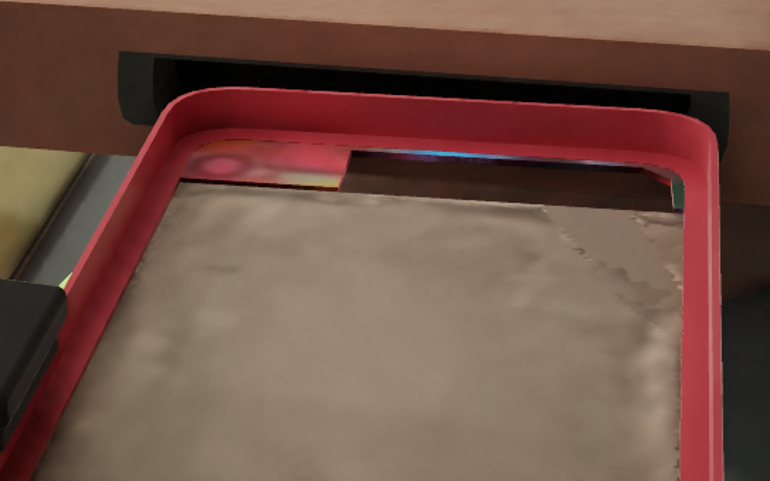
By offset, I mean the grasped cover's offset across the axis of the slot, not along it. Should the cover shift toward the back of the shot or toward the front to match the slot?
Toward the back
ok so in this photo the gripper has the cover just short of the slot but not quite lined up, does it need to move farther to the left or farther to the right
farther to the left
